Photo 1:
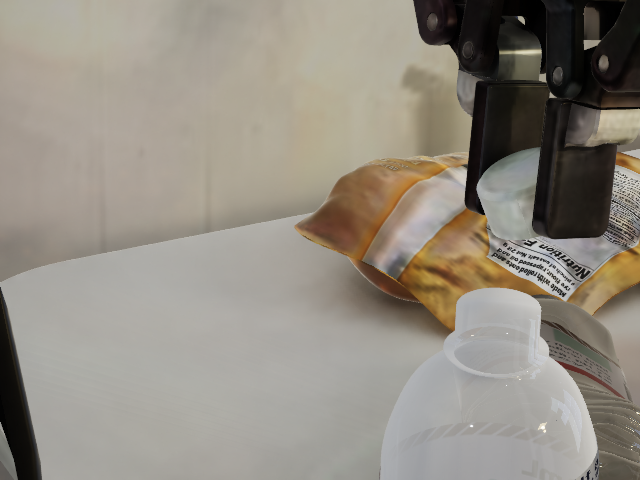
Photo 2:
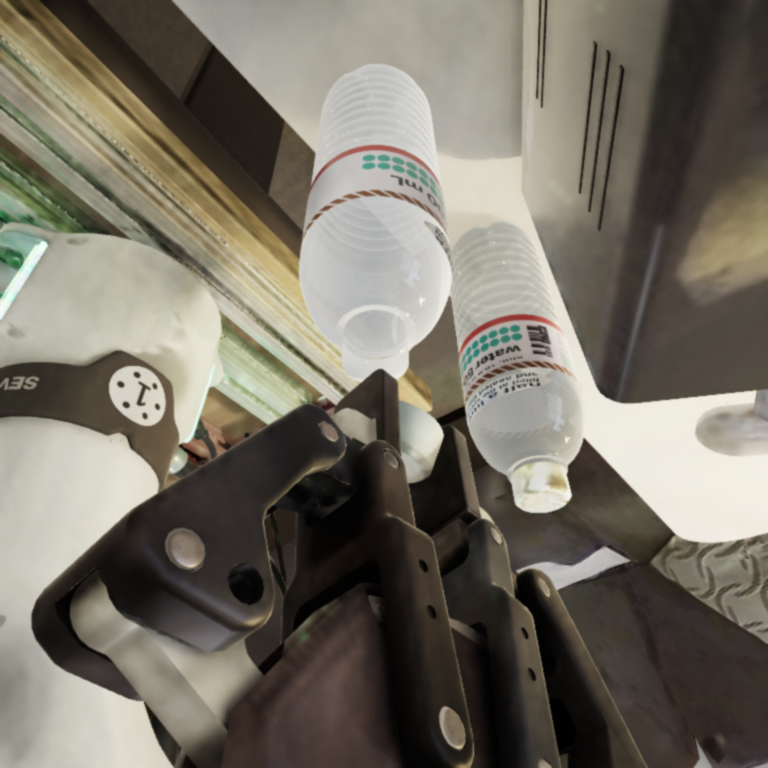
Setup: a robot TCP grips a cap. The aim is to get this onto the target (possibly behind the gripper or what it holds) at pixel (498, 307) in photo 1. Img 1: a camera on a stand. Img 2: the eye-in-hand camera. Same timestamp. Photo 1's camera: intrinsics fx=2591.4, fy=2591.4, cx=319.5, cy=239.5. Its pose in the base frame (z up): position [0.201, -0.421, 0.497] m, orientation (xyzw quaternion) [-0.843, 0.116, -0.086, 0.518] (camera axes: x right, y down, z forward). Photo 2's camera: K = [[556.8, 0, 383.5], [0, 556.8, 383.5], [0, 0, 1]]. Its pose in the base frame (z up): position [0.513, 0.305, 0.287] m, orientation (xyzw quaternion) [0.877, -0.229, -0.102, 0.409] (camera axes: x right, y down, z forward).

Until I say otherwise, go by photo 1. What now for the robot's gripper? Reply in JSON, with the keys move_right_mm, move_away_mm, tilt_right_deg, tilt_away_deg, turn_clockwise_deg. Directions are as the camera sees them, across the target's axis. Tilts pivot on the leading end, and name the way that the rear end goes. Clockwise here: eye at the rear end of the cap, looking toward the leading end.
{"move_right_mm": -9.0, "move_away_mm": -1.9, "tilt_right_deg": 21, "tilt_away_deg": 3, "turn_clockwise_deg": 0}
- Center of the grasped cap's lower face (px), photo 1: [537, 213]
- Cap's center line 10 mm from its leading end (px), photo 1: [526, 183]
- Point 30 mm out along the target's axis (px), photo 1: [504, 211]
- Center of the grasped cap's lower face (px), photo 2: [402, 424]
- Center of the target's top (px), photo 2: [375, 362]
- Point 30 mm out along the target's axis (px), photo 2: [375, 432]
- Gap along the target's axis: 29.2 mm
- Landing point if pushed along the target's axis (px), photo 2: [399, 357]
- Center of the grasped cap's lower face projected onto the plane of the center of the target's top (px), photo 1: [530, 306]

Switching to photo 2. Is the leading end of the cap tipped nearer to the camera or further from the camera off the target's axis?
Nearer
